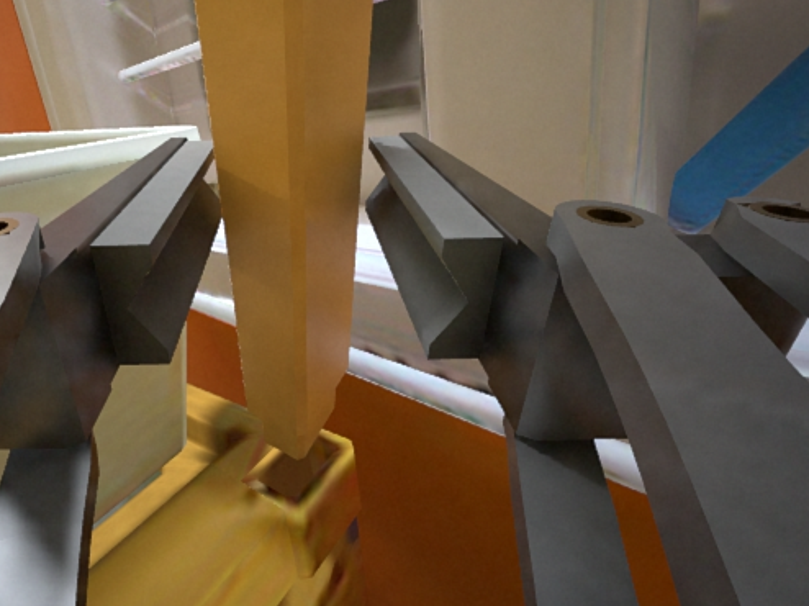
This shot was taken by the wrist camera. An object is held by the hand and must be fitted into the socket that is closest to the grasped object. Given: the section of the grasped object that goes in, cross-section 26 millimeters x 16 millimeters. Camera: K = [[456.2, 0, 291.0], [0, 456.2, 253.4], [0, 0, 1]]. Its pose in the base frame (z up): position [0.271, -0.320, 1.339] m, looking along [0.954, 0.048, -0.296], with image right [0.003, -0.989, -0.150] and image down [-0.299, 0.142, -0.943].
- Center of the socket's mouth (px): [297, 462]
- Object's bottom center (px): [300, 421]
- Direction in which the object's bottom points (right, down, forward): [0.03, 0.82, 0.57]
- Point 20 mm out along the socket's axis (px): [289, 413]
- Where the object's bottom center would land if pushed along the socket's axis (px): [305, 449]
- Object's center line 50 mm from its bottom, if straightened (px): [277, 290]
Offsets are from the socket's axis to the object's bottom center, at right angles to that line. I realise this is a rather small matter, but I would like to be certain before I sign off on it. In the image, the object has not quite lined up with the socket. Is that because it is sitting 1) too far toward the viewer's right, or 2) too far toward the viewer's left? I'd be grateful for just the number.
1
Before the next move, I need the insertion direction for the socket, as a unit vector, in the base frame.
[0.00, 0.00, -1.00]
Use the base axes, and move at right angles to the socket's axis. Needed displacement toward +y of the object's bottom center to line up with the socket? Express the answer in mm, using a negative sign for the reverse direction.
3
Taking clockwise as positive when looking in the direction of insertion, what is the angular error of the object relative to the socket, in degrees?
-7°
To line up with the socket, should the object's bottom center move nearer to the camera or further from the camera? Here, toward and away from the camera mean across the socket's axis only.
Nearer
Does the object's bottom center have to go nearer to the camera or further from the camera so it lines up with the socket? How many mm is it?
Nearer, 5 mm
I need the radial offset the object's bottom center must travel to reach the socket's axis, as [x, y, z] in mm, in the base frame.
[-5.7, 2.7, 0.0]
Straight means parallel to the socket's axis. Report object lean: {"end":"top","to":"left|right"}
{"end":"top","to":"right"}
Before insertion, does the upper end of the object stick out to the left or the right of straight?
right
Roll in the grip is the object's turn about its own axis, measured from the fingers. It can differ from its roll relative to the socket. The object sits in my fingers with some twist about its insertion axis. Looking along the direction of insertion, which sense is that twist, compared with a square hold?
Clockwise
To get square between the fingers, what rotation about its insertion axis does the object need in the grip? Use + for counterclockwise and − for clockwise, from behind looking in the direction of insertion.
31°
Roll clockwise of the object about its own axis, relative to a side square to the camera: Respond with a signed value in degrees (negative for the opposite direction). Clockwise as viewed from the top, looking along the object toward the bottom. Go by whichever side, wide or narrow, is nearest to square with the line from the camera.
31
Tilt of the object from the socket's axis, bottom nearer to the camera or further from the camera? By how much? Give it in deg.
Further, 18°
